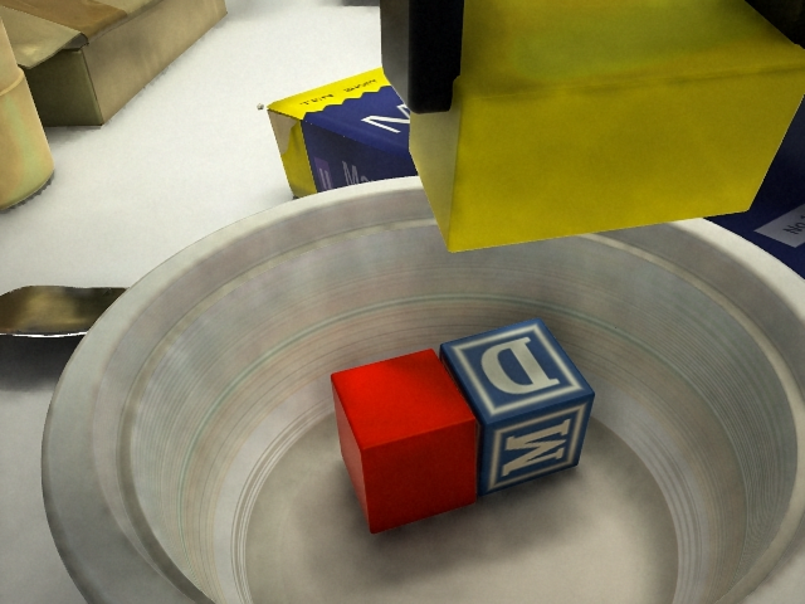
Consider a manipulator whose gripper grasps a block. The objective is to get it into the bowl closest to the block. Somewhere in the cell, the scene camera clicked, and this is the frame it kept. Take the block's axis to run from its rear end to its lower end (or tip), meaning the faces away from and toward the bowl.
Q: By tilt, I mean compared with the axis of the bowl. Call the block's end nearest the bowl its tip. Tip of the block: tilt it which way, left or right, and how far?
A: 6° to the right
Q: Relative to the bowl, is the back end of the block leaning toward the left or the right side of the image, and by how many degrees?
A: Toward the right side, 6 degrees
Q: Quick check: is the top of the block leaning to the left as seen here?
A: No.
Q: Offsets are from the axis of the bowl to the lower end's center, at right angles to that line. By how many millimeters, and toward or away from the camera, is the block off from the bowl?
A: 7 mm away from the camera.
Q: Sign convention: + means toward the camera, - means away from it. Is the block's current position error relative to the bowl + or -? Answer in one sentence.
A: The error is -.
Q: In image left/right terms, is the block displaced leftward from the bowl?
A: No
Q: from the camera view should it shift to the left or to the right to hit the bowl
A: to the left
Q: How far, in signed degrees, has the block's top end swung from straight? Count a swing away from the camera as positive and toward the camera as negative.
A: -13°
